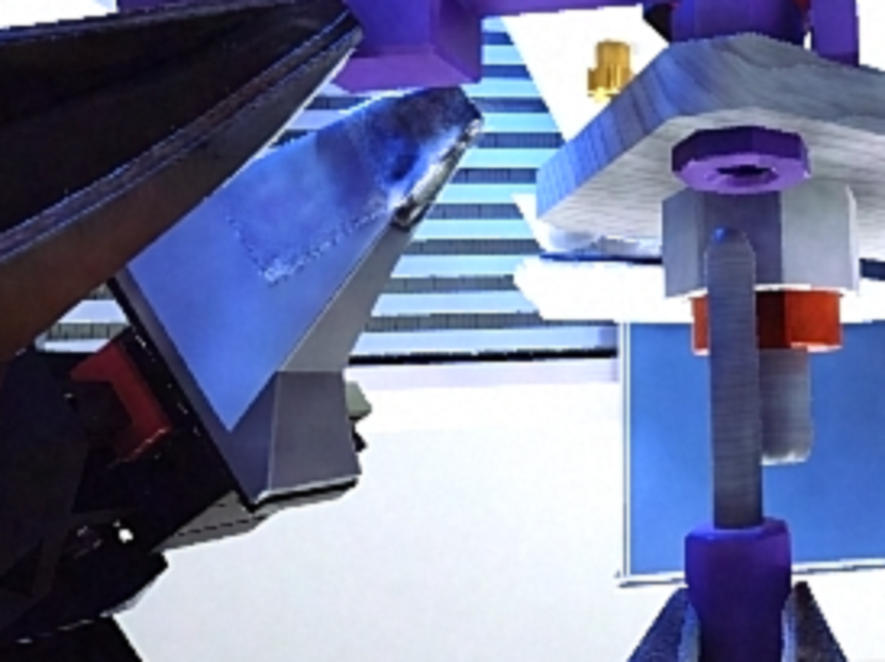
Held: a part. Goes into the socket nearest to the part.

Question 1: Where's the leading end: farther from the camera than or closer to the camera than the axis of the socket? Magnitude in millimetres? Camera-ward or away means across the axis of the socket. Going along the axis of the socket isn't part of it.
4.5 mm farther
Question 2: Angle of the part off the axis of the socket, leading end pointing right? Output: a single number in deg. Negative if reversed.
-1
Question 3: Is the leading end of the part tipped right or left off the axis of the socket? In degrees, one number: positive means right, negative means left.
-1
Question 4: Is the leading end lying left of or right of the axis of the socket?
left
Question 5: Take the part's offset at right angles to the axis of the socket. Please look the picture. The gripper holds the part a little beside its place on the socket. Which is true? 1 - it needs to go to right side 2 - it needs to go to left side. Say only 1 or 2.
1
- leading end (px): [728, 229]
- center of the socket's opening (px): [742, 176]
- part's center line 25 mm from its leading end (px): [734, 404]
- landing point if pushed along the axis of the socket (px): [727, 185]
